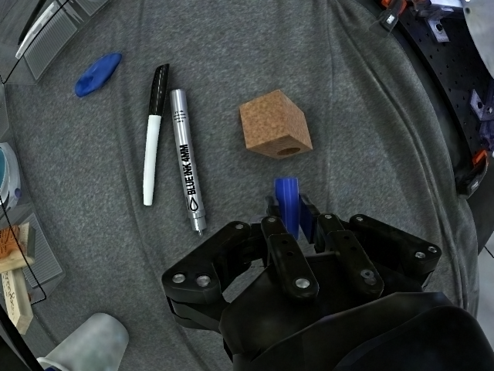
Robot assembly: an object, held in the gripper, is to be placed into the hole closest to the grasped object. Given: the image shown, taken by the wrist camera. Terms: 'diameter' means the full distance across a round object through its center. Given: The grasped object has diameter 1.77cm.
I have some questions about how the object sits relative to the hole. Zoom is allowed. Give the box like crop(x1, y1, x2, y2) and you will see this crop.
crop(230, 100, 360, 230)
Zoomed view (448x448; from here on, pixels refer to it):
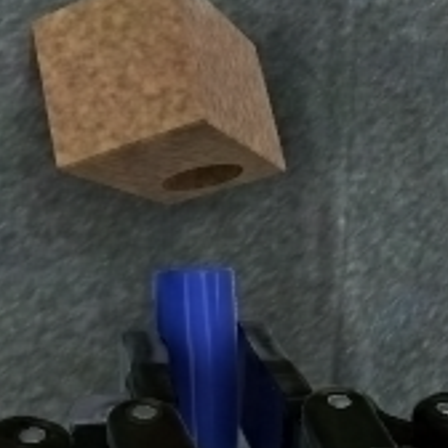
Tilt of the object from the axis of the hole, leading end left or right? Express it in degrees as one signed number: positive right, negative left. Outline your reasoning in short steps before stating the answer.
Leading end at (193, 269)
30 mm back along its center line: (199, 406)
If it were straight, that would be at (218, 406)
The difference has a component of 19.2 px left
At about 4.64 px/mm, that's 19.2 / 4.64 = 4.1 mm
Its back end leans asin(4.1 / 30) = 8° that way, so its leading end points right
Final answer: +8
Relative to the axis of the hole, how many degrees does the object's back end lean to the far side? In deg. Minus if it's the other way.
+8
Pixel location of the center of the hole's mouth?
(202, 177)
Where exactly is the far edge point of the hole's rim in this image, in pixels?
(203, 187)
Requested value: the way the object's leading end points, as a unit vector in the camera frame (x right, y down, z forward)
[-0.05, -1.00, -0.02]
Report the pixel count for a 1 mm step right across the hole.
4.3
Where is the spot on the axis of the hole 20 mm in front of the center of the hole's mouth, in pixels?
(219, 262)
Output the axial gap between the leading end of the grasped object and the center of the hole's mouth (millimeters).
21.6
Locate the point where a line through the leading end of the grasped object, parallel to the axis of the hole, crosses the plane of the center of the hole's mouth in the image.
(174, 174)
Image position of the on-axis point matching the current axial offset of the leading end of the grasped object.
(221, 269)
